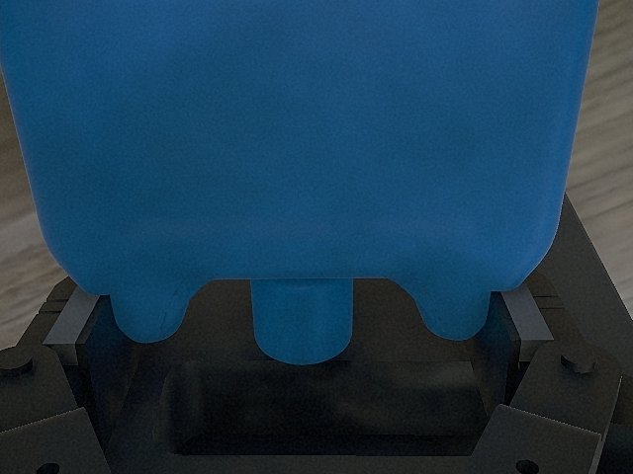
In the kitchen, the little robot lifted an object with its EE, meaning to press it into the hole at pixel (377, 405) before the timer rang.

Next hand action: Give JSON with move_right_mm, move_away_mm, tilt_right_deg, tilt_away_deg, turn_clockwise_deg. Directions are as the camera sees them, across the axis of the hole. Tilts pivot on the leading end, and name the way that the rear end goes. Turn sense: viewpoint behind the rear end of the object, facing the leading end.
{"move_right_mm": 14.9, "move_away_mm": -8.6, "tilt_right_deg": 1, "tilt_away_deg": -3, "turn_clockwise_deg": 0}

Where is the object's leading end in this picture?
[303, 334]

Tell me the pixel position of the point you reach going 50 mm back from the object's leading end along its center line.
[297, 96]

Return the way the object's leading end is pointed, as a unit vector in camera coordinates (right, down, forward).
[0.01, 0.85, 0.53]

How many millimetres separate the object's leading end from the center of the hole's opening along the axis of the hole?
10.0 mm

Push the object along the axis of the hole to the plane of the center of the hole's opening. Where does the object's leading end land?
[303, 370]

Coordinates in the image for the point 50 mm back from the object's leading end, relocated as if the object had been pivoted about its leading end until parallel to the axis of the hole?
[301, 102]
